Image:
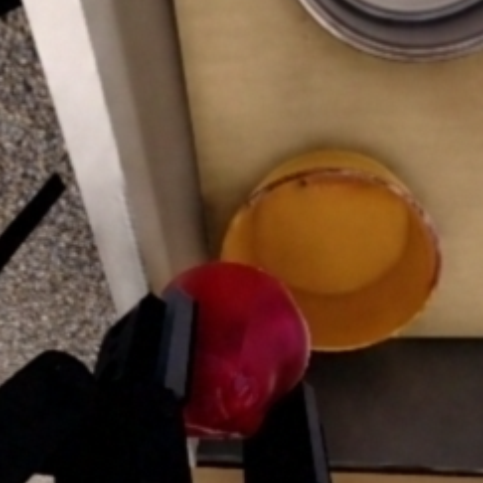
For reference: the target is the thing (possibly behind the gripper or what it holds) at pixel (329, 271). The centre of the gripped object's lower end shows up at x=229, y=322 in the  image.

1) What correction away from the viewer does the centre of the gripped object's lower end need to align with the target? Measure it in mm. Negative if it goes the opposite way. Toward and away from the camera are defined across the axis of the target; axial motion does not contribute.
13.2
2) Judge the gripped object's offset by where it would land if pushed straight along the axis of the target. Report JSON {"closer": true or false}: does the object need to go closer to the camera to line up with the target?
{"closer": false}
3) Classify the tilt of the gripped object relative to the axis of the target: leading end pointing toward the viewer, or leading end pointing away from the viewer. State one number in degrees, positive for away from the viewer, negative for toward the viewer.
5.2
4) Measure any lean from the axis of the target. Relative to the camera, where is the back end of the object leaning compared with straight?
Toward the camera
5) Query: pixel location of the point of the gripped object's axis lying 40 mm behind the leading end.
x=205, y=417
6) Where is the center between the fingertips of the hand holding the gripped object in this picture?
x=222, y=371
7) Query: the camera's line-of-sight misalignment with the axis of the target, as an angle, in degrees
34.2 degrees
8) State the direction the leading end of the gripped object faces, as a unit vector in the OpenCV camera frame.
[0.11, -0.57, 0.82]
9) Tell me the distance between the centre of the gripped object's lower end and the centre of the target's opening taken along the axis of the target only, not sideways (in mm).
52.3 mm
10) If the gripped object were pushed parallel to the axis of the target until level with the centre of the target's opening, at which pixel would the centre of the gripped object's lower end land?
x=249, y=232
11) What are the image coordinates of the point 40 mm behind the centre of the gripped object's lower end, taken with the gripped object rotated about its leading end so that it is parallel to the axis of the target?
x=205, y=427
